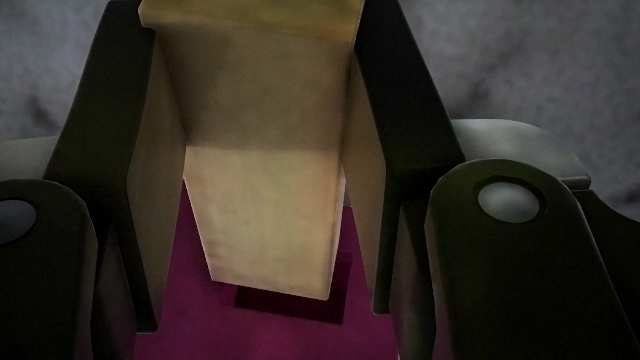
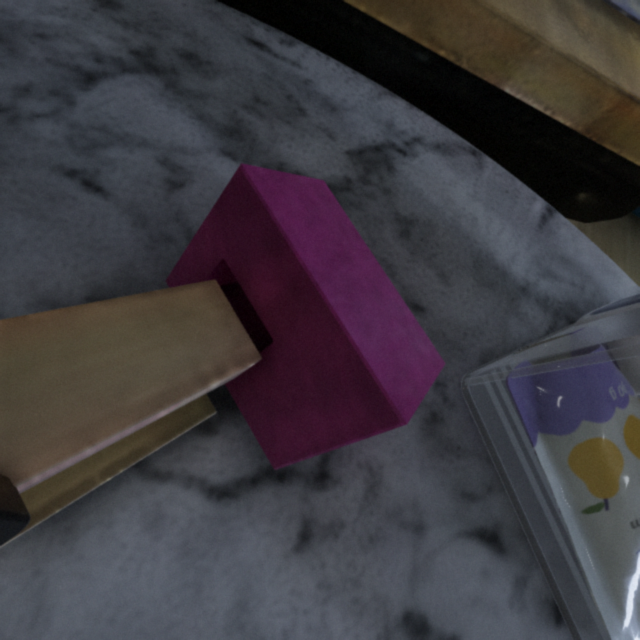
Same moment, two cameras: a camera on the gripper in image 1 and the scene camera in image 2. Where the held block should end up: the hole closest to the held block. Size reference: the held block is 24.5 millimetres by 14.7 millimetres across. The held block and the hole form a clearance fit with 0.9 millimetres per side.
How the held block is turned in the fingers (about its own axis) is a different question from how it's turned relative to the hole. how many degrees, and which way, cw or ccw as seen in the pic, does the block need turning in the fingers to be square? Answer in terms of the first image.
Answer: 15° ccw

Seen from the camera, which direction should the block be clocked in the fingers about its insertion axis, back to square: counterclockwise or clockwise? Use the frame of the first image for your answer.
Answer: counterclockwise

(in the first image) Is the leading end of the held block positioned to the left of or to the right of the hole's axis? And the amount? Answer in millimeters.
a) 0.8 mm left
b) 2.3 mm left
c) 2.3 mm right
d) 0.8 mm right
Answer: b

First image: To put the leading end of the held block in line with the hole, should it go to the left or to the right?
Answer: Right

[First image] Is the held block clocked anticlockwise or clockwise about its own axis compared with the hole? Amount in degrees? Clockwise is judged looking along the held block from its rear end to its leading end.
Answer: 1° clockwise

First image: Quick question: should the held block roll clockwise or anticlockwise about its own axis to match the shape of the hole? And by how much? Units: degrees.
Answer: 1° anticlockwise

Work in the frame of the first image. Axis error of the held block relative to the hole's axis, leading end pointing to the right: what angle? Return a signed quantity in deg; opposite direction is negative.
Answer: +1

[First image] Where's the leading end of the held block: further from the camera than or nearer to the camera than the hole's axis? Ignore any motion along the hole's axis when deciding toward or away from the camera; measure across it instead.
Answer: Further

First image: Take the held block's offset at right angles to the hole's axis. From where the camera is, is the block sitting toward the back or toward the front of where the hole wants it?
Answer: back
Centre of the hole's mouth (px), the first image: [287, 278]
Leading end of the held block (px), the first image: [276, 259]
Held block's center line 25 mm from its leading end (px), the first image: [272, 198]
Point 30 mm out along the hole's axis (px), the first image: [287, 207]
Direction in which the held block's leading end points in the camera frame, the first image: [-0.03, 0.54, 0.84]
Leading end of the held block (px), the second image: [225, 330]
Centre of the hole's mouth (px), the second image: [233, 314]
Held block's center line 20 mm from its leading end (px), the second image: [155, 355]
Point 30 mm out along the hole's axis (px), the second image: [117, 349]
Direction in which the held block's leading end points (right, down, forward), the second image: [0.54, -0.26, 0.80]
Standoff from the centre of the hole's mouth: 2.8 mm
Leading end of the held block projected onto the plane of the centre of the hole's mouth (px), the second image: [233, 327]
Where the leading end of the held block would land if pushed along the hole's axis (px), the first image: [276, 265]

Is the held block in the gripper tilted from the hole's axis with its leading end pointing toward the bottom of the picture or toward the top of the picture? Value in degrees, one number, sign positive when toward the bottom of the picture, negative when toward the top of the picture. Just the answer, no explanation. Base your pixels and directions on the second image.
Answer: -1

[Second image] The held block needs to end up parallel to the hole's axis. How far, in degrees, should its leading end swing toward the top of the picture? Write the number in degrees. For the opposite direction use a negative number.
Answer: -1

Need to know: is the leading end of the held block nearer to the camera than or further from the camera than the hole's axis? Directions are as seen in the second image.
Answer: Further

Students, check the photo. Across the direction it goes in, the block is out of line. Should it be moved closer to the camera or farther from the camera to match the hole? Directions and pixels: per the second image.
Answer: Closer
